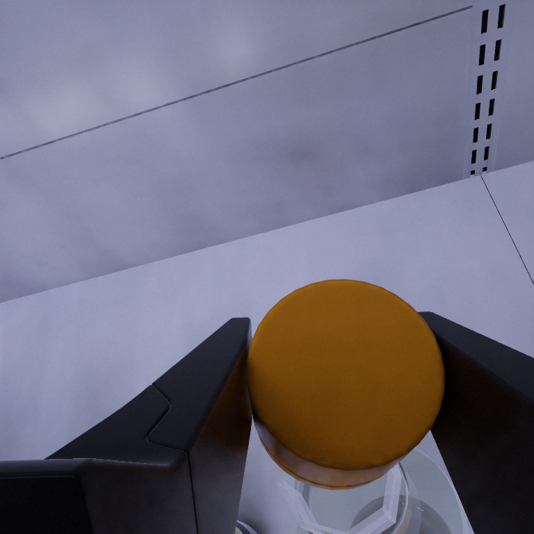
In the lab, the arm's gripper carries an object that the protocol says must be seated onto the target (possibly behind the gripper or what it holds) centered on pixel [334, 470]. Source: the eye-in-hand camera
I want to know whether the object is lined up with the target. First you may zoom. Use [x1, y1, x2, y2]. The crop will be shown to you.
[200, 244, 490, 534]
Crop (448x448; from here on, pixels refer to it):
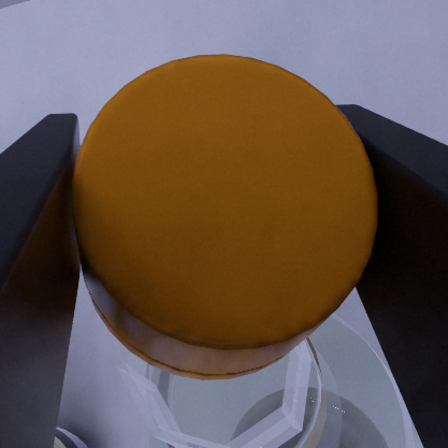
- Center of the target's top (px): (207, 350)
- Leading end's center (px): (204, 246)
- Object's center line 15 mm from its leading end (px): (215, 215)
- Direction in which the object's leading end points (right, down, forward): [0.03, 0.48, 0.88]
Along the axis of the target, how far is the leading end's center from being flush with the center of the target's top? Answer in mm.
Can't tell exactly when looking along the axis: about 18 to 31 mm. A look from the side would help.
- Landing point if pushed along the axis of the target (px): (225, 284)
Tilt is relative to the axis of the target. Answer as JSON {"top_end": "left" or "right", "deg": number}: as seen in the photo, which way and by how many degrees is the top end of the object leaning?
{"top_end": "right", "deg": 14}
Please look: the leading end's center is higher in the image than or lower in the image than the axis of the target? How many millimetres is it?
Higher, 9.6 mm
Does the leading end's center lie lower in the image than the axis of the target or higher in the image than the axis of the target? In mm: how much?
Higher, 9.6 mm
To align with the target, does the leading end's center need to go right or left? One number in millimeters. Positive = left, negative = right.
3.7
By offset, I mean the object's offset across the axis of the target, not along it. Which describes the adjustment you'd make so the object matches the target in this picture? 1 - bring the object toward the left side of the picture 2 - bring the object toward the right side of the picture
1
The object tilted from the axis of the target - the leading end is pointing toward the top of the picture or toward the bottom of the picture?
Up
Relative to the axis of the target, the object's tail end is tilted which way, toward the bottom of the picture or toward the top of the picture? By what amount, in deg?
Down, 4 deg
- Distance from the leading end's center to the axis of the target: 10.3 mm
